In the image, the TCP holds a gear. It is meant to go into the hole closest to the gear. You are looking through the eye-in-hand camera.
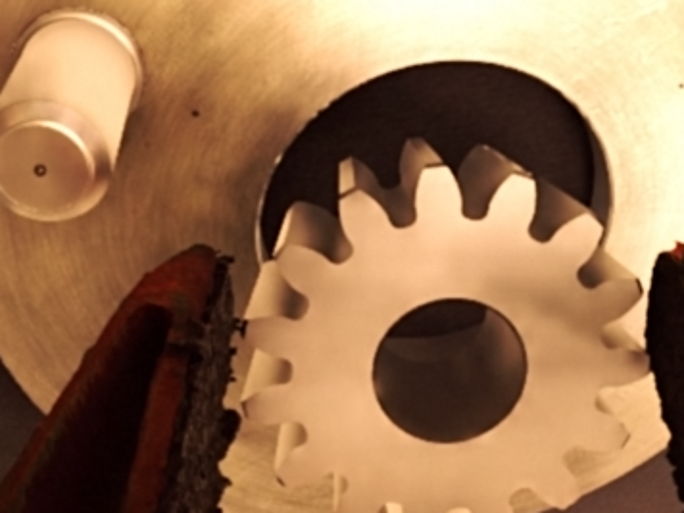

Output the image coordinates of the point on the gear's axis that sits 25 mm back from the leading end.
(450, 371)

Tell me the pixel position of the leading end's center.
(427, 304)

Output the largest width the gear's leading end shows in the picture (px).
333 px

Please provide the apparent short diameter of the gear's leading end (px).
314 px

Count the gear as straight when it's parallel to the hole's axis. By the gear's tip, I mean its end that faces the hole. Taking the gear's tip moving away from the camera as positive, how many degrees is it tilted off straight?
22°

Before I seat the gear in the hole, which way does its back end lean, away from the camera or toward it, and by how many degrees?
Toward the camera, by 22 degrees.

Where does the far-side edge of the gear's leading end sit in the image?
(476, 447)

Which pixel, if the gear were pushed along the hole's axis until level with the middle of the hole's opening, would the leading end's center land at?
(408, 240)

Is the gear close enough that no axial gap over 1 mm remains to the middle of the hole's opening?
No

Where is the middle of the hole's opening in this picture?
(441, 230)

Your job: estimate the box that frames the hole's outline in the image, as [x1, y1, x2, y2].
[258, 62, 610, 367]
